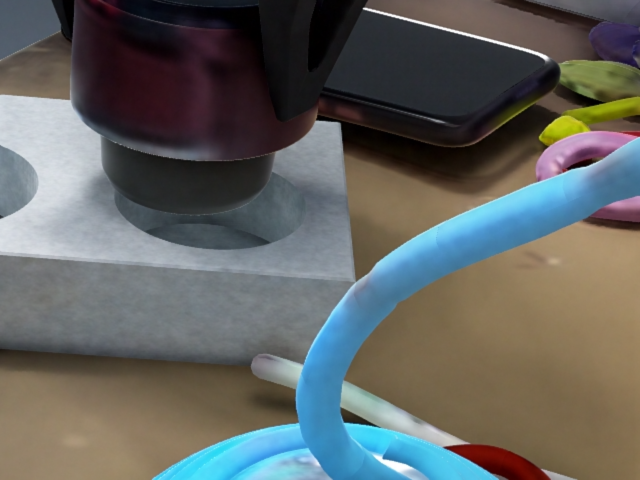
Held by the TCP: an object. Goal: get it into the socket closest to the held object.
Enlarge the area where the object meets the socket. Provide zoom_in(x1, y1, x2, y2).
zoom_in(10, 0, 380, 370)
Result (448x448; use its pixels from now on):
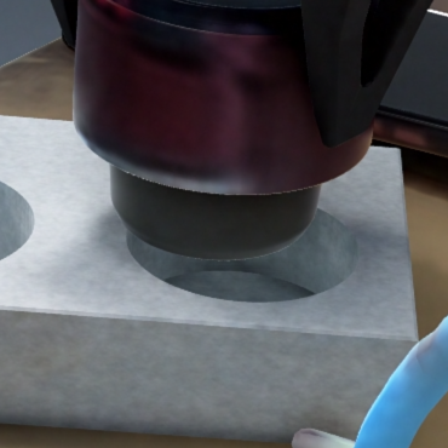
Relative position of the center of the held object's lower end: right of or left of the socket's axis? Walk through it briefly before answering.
Lower end at (213, 214), socket at (243, 243)
Gap along the axis ≈ 3.1 mm
Pushed straight in, it lands at (212, 226)
Its miss has a component of 32.5 px left
Scale that way ≈ 4.28 px/mm
Offset = 32.5 / 4.28 = 7.6 mm
Answer: left
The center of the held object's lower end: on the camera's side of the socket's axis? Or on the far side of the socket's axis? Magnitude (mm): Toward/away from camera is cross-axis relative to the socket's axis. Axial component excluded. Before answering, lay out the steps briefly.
Lower end at (213, 214), socket at (243, 243)
Gap along the axis ≈ 3.1 mm
Pushed straight in, it lands at (212, 226)
Its miss has a component of 13.8 px away from the camera
Scale that way ≈ 2.0 px/mm
Offset = 13.8 / 2.0 = 6.9 mm
Answer: 6.9 mm to the far side
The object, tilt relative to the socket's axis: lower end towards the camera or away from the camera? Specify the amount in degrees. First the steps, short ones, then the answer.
Lower end at (213, 214)
50 mm back along its center line: (227, 18)
If it were straight, that would be at (229, 17)
The difference has a component of 1.3 px towards the camera
At about 1.73 px/mm, that's 1.3 / 1.73 = 0.8 mm
Its tail end leans asin(0.8 / 50) = 1° that way, so its lower end points away from the camera
Answer: 1 deg away
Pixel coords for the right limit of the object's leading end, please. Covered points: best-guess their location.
(311, 222)
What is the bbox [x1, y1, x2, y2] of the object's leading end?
[115, 168, 309, 263]
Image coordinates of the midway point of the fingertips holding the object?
(213, 90)
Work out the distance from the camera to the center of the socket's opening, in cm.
54.3 cm
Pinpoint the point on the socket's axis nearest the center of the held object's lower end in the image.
(244, 231)
